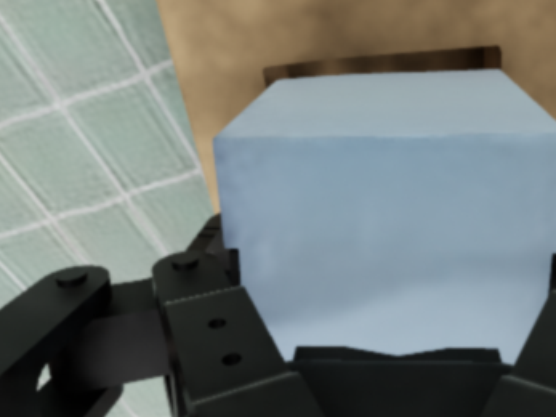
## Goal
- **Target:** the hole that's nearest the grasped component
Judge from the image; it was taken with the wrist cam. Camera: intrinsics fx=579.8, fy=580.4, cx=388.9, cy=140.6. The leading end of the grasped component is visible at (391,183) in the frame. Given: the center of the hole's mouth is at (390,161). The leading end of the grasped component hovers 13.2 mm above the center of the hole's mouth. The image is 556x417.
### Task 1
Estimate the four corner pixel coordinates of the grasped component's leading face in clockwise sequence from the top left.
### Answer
(275,75), (501,68), (496,280), (292,286)

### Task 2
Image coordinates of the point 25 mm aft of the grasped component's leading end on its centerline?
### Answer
(391,213)

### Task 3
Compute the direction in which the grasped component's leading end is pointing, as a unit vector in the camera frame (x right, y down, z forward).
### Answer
[0.00, -0.27, 0.96]

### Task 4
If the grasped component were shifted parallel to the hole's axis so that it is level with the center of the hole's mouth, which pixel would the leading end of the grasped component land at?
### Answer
(390,162)

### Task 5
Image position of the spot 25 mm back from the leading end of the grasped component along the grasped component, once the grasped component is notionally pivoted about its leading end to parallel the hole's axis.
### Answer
(391,232)

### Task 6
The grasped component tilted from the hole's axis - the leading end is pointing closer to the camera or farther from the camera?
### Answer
farther

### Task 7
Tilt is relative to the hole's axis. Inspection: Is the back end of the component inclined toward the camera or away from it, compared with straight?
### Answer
The back end is inclined 13.6° toward the camera.

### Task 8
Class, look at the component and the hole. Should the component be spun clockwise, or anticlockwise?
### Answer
anticlockwise

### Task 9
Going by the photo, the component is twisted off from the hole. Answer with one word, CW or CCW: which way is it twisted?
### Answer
CW

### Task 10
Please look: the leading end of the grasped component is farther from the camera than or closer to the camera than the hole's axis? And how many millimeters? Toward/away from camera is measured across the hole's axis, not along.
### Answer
0 mm

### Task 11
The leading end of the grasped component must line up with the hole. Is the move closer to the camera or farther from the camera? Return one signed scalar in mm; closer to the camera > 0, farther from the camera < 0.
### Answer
0
